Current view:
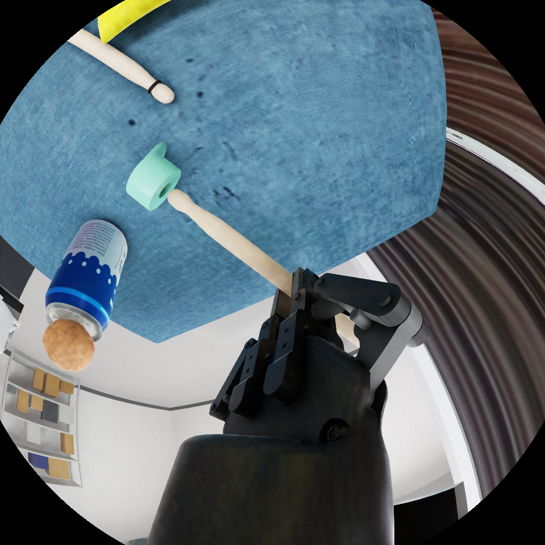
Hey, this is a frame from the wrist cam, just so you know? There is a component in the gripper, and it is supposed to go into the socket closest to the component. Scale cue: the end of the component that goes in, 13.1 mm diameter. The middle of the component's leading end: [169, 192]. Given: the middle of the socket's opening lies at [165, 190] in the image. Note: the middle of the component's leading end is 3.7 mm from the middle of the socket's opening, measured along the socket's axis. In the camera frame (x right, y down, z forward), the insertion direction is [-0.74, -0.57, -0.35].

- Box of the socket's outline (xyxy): [158, 182, 171, 198]
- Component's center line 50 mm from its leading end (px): [221, 232]
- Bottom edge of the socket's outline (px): [159, 198]
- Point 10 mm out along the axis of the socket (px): [175, 198]
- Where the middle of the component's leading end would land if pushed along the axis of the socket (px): [166, 190]
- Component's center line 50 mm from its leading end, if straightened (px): [221, 232]
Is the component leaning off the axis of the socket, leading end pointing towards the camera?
No
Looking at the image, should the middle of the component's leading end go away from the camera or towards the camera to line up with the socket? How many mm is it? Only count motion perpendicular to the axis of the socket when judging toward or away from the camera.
Hard to tell from this view: somewhere between 7.0 mm towards and 5.0 mm away. I'd look again from closer, or from another side.
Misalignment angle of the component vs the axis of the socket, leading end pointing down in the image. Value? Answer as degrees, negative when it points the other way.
0
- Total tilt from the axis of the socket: 8°
